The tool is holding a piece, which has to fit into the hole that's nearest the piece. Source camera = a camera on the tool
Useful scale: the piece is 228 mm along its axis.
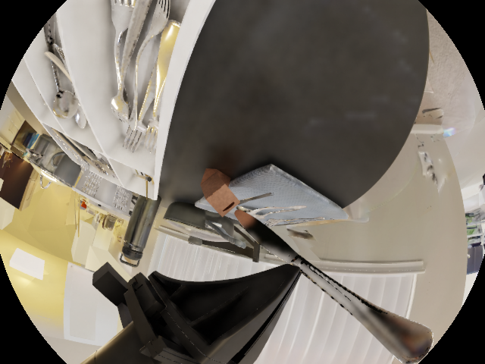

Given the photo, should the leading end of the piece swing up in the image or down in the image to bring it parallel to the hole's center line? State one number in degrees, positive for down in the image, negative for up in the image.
-4

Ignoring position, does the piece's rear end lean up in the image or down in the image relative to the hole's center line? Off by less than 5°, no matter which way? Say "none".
none

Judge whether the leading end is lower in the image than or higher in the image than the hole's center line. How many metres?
0.0026 m lower

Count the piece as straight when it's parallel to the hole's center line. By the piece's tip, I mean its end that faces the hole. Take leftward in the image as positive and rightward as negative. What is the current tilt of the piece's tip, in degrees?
6°

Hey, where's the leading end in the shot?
x=235, y=210

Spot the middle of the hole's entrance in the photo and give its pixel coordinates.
x=228, y=207

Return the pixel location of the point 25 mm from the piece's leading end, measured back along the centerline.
x=244, y=218

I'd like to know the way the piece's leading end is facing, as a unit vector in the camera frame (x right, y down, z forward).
[-0.43, -0.20, 0.88]

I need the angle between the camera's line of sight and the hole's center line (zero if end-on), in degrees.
29

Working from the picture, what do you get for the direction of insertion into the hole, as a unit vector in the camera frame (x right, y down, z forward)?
[-0.34, -0.28, 0.90]

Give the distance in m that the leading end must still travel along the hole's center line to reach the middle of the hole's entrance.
Can't tell exactly from this far: about 0.0000 to 0.0110 m. A closer look would settle it.

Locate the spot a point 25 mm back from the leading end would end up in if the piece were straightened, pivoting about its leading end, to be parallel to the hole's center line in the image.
x=242, y=220

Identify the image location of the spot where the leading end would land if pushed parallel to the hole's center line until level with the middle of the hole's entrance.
x=233, y=208
